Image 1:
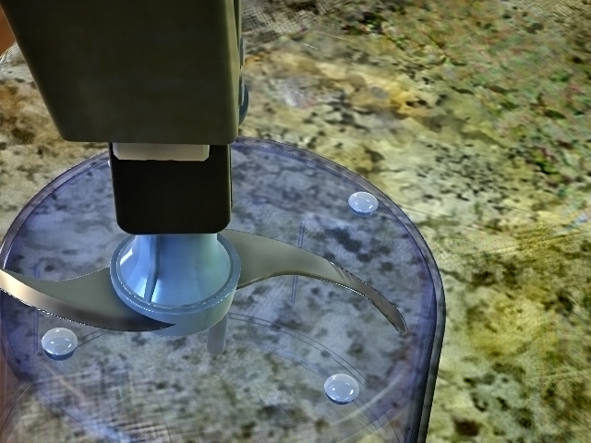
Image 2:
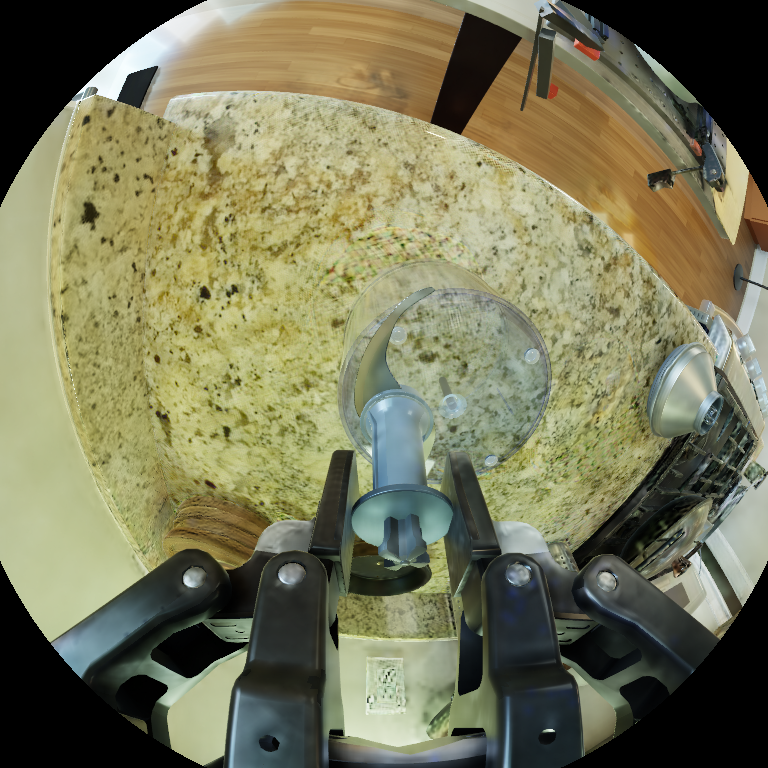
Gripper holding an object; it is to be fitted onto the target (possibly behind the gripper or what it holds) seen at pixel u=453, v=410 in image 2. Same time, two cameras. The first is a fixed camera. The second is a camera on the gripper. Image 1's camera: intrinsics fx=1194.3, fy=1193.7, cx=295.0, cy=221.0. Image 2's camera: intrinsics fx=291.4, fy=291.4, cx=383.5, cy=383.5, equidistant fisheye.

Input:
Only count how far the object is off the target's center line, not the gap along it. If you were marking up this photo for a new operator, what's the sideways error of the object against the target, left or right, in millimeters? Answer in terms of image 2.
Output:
Left, 25.4 mm

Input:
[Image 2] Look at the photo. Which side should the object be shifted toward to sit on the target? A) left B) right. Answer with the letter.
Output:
B

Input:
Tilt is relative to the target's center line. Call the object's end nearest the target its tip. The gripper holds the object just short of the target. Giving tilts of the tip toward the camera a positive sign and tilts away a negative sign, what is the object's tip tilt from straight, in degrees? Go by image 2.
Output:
-2°

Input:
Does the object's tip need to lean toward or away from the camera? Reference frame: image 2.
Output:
It needs to lean toward the camera.

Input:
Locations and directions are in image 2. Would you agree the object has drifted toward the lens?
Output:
Yes

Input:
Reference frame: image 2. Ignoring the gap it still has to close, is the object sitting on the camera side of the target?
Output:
Yes

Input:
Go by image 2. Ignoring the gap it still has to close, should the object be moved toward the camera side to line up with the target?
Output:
No
